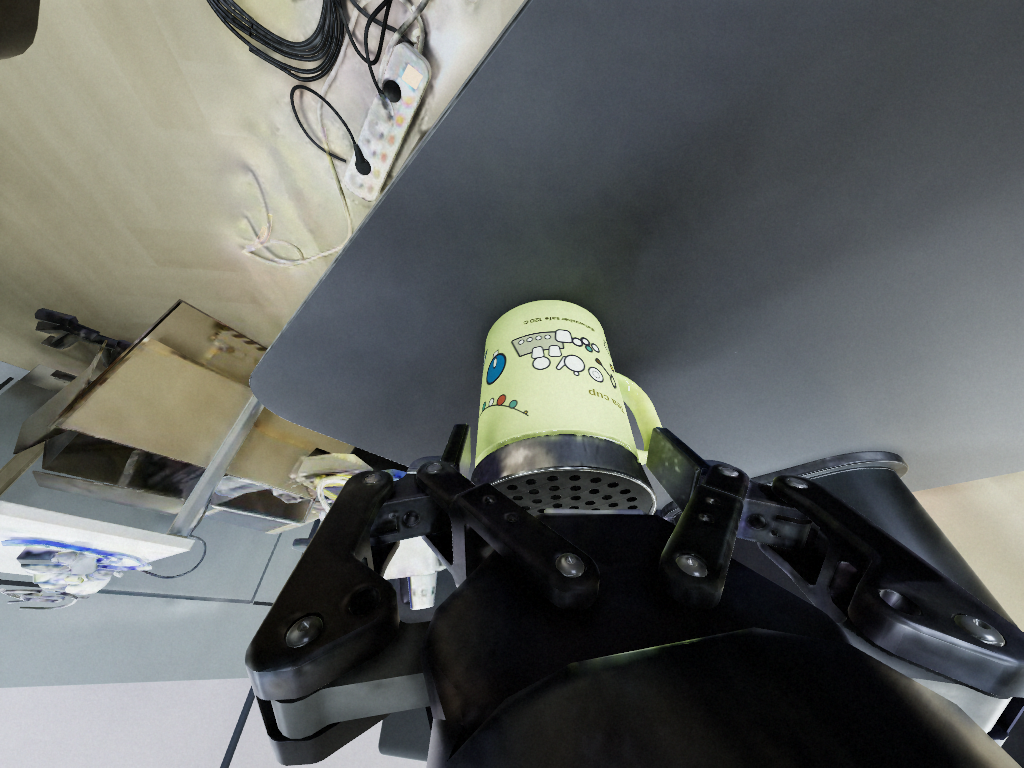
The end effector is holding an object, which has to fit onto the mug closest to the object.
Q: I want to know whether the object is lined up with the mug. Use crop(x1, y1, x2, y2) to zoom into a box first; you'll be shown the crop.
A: crop(400, 300, 690, 590)
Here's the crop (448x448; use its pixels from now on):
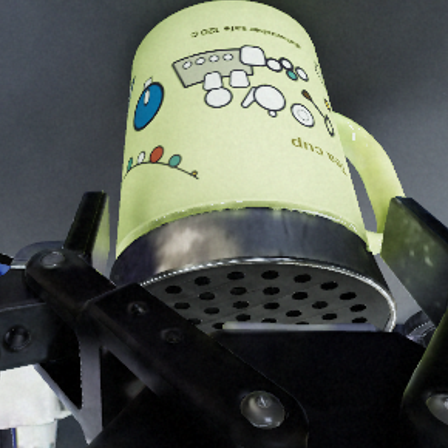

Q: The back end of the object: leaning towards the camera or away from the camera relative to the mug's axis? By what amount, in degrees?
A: Towards, 4.5 deg

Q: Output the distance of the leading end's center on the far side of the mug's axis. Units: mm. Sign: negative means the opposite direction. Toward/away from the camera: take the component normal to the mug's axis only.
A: -3.9
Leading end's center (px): (239, 280)
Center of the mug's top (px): (241, 266)
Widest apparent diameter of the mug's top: 254 px
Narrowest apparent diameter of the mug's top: 109 px
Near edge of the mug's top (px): (235, 201)
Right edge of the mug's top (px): (370, 258)
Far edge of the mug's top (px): (245, 311)
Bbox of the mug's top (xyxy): [116, 201, 370, 311]
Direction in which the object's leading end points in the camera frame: [-0.01, -0.72, 0.70]
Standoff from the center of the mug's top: 6.3 mm
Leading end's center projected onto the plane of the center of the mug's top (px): (238, 262)
